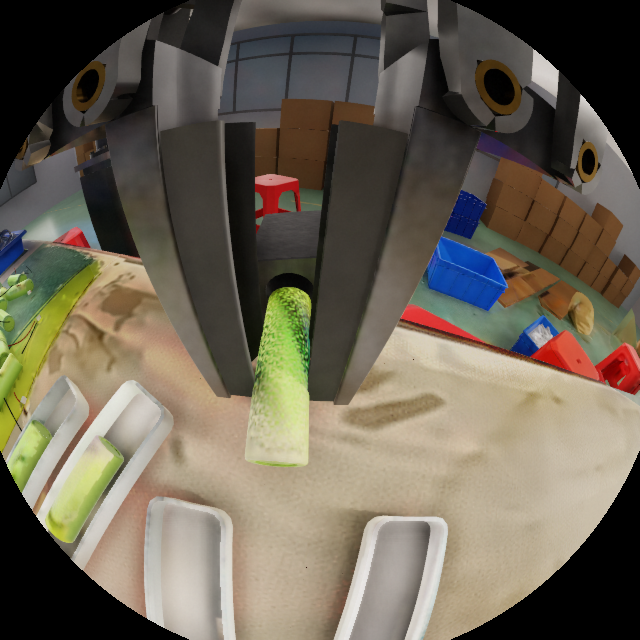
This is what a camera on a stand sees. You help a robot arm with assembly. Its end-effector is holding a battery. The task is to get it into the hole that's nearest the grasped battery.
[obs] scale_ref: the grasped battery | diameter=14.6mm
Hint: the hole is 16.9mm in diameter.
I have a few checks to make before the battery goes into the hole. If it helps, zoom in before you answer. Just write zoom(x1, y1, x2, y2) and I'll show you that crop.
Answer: zoom(180, 280, 390, 490)
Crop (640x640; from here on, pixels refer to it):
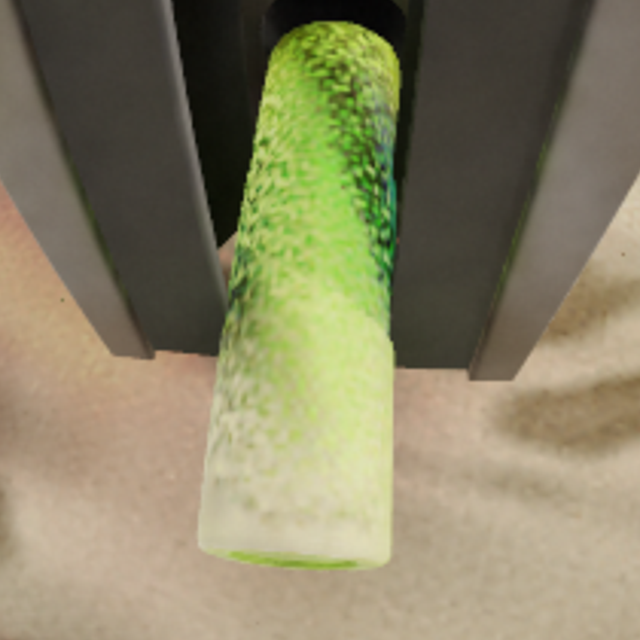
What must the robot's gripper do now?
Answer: Swing the battery's tail end 3° towards the camera, pivoting on its leading end. Shift the battery 2.7 mm towards the camera. Then slide it straight in.
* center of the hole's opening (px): (335, 40)
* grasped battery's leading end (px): (335, 66)
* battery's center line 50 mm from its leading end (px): (294, 535)
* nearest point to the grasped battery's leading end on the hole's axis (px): (334, 48)
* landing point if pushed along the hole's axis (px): (335, 58)
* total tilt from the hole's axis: 3°
